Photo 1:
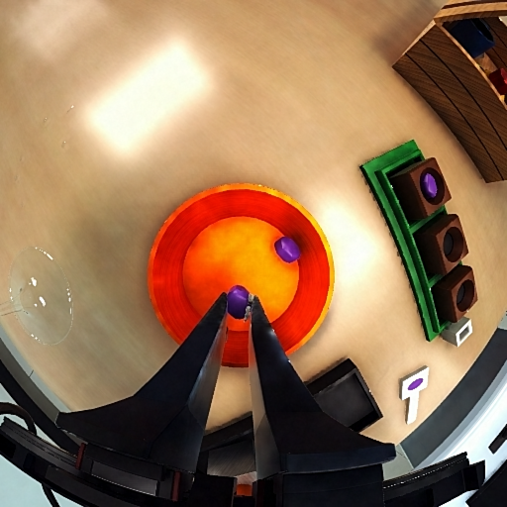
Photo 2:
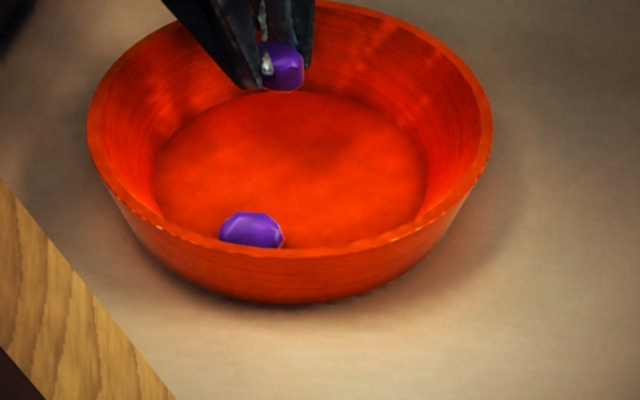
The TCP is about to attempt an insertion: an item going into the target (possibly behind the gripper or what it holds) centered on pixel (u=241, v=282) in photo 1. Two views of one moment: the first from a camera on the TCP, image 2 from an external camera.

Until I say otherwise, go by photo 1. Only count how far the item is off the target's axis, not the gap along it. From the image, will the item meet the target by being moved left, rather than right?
No
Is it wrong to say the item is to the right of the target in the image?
Yes
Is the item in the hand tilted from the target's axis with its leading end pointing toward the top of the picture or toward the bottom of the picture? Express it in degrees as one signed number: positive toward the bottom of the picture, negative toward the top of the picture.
-8
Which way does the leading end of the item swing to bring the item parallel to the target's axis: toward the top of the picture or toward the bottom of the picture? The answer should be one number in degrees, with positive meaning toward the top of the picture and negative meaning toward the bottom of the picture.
-8
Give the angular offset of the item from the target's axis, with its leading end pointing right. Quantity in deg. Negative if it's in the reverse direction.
5
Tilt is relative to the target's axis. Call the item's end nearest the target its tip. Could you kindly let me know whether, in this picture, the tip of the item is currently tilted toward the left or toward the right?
The tip is tilted toward the right.
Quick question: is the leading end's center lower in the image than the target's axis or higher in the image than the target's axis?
lower
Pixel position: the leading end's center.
[239, 298]
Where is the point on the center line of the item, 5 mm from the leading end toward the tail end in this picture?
[238, 302]
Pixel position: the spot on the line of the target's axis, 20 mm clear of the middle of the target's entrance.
[242, 291]
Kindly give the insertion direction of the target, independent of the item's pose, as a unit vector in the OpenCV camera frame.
[-0.07, -0.08, 0.99]
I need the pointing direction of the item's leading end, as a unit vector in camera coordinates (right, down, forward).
[0.02, -0.22, 0.98]
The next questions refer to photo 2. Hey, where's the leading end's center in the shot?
[276, 83]
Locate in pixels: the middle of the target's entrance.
[290, 119]
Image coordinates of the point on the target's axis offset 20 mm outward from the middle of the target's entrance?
[290, 52]
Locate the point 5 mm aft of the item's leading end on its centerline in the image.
[275, 64]
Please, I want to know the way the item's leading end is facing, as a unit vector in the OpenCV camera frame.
[0.03, 0.84, 0.53]
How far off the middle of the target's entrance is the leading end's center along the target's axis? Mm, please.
6.1 mm
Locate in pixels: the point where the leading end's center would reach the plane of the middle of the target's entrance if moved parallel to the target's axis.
[276, 103]
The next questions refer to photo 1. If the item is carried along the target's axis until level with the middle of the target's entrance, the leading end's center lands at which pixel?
[239, 295]
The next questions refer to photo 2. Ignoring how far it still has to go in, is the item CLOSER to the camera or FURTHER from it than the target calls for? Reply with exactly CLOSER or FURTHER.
FURTHER
